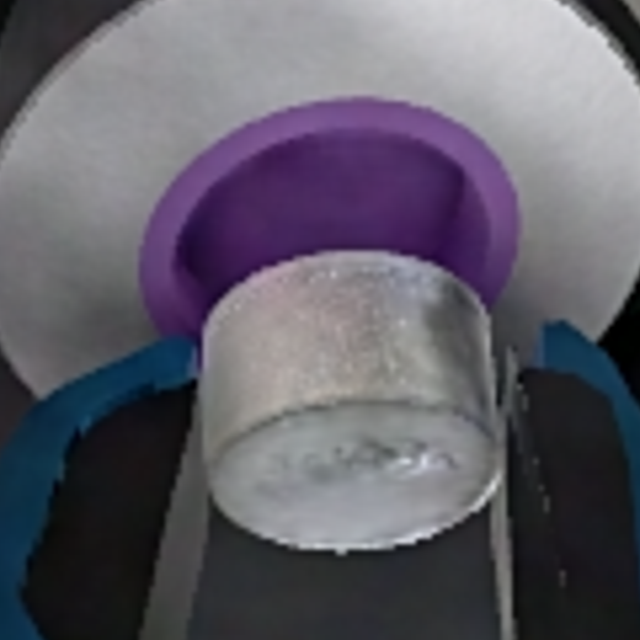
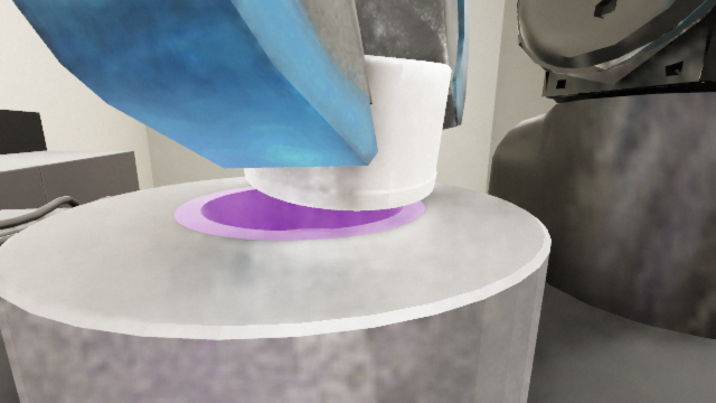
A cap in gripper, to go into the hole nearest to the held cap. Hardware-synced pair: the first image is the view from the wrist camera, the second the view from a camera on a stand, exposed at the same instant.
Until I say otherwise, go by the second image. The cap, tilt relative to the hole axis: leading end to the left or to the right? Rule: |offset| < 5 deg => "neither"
neither

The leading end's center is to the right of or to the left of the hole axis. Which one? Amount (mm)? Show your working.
Leading end at (341, 172), hole at (307, 201)
Gap along the axis ≈ 7.6 mm
Pushed straight in, it lands at (341, 205)
Its miss has a component of 34.3 px to the right
Scale that way ≈ 4.29 px/mm
Offset = 34.3 / 4.29 = 8.0 mm
=> 8.0 mm right

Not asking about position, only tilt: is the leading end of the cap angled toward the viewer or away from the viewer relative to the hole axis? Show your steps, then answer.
If it were straight, the cap would be seen about 83° from end-on
It's seen about 72° from end-on
Its back end leans 83 - 72 = 11° toward the viewer, so its leading end points away from the viewer
=> away

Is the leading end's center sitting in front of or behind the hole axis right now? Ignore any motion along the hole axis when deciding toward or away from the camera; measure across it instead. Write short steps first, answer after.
The second image: leading end at (341, 172), hole at (307, 201)
The first image: leading end at (346, 344), hole at (334, 262)
Let g be the gap along the axis, d the offset away from the second image's camera, and s the offset to the right in the second image
s ≈ 8.0 mm
In the second image it looks 6.3 mm out along the axis: 0.98 g + 0.22 d - 0.01 s = 6.3
In the first image it looks -1.6 mm across the axis (right is positive): 0.94 d + 0.35 s = -1.6
Solving: g = 7.6 mm, d = -4.7 mm
=> in front
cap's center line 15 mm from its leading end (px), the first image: (352, 431)
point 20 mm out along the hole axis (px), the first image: (362, 358)
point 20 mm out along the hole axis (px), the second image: (304, 115)
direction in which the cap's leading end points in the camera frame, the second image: [-0.08, 0.92, 0.39]
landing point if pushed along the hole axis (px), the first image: (336, 309)

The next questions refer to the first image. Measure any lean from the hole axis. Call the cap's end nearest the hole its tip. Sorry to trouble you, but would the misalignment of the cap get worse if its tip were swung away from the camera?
No
